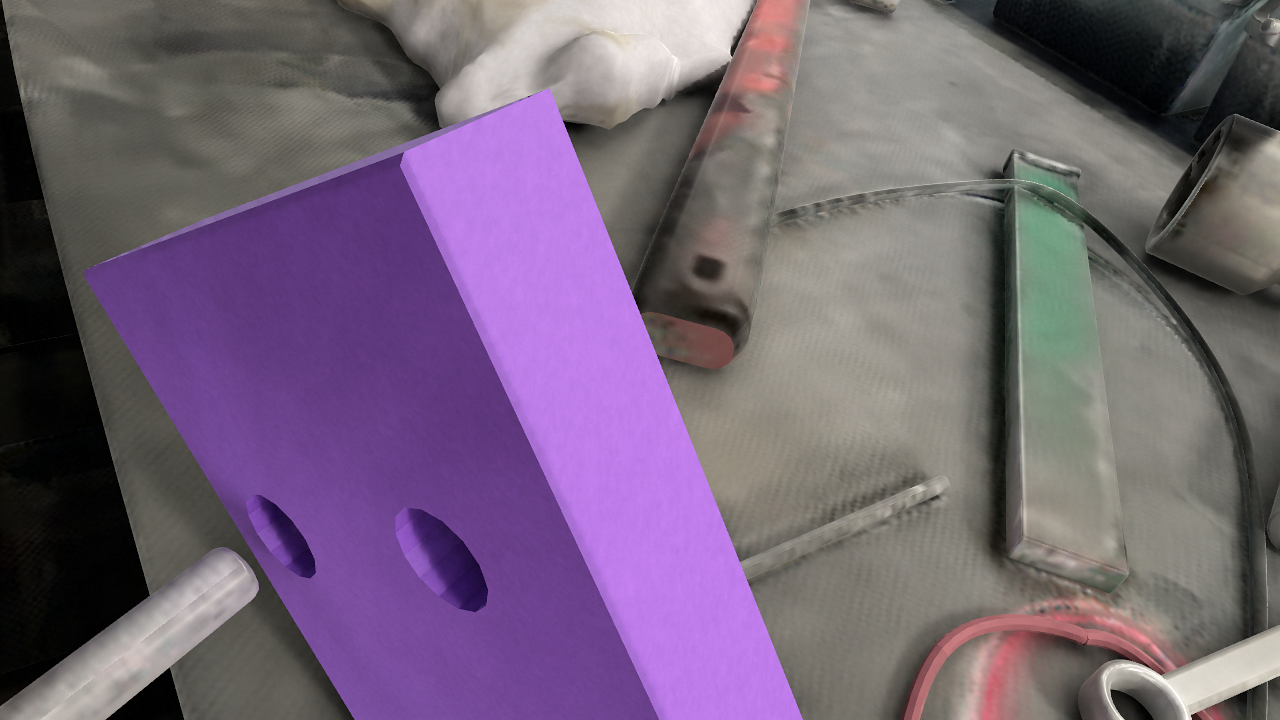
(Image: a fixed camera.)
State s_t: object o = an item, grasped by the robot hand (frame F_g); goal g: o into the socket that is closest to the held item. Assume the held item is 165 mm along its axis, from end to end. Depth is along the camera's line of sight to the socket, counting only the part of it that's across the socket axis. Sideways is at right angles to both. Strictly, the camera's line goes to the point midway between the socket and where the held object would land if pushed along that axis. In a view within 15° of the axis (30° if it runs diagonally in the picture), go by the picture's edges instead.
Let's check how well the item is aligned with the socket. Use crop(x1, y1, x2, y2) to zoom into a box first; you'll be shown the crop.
crop(30, 350, 400, 720)
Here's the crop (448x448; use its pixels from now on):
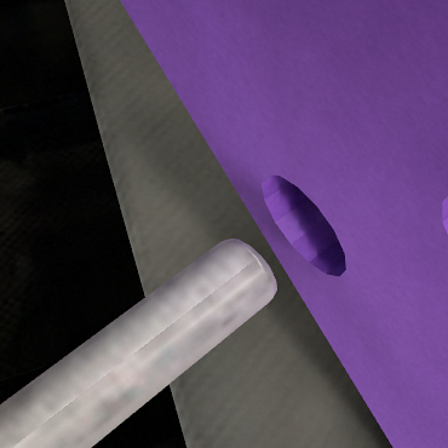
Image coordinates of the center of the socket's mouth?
(303, 226)
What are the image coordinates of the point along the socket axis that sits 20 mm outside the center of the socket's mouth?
(149, 338)
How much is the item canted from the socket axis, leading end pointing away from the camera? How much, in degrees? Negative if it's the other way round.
5
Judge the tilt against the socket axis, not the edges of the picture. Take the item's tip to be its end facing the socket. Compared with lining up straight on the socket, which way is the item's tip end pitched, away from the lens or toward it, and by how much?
Away from the lens, 5°
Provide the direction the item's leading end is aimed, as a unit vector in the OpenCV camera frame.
[0.51, -0.46, 0.73]
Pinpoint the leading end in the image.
(255, 264)
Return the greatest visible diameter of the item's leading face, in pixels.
76
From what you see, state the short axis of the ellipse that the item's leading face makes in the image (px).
30
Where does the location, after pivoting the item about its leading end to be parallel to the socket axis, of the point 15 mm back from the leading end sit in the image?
(137, 350)
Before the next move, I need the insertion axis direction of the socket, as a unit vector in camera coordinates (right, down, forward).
[0.57, -0.48, 0.67]
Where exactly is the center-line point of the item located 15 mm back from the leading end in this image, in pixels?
(141, 351)
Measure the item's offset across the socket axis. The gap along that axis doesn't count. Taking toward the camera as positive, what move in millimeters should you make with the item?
3.2 mm
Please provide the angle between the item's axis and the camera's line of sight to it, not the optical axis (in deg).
69
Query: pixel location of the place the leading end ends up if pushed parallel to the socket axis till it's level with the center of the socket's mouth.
(297, 233)
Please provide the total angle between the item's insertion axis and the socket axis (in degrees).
5
